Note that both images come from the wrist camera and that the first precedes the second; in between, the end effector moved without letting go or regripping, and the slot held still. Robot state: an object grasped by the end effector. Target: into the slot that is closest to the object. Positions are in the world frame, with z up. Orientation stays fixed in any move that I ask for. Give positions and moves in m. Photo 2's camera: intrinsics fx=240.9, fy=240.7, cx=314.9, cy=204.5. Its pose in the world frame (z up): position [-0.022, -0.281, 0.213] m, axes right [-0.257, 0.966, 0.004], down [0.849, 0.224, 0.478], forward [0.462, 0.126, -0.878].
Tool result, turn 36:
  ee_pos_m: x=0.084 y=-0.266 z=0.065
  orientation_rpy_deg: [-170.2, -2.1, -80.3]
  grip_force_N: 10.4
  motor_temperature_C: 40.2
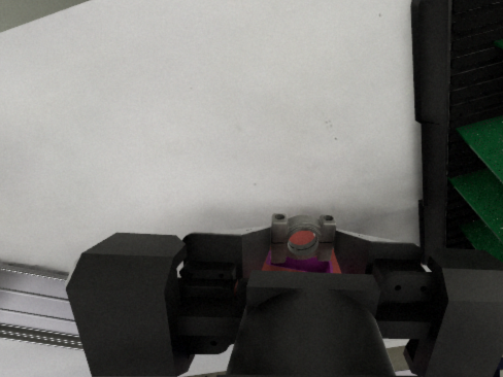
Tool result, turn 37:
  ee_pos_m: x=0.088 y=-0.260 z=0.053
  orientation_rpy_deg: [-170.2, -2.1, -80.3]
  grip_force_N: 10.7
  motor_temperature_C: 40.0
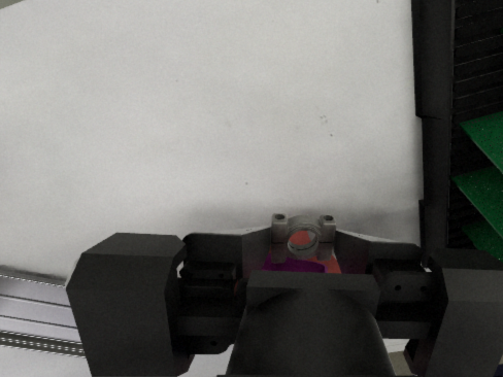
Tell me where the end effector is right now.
x=0.088 y=-0.260 z=0.053

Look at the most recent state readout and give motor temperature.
40.0 C

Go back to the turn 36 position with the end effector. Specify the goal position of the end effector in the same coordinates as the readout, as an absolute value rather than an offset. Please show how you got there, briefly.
Now at x=0.088 y=-0.260 z=0.053
Move by x=-0.004 y=-0.006 z=0.012
x: 0.088 - 0.004 = 0.084
y: -0.260 - 0.006 = -0.266
z: 0.053 + 0.012 = 0.065
=> x=0.084 y=-0.266 z=0.065
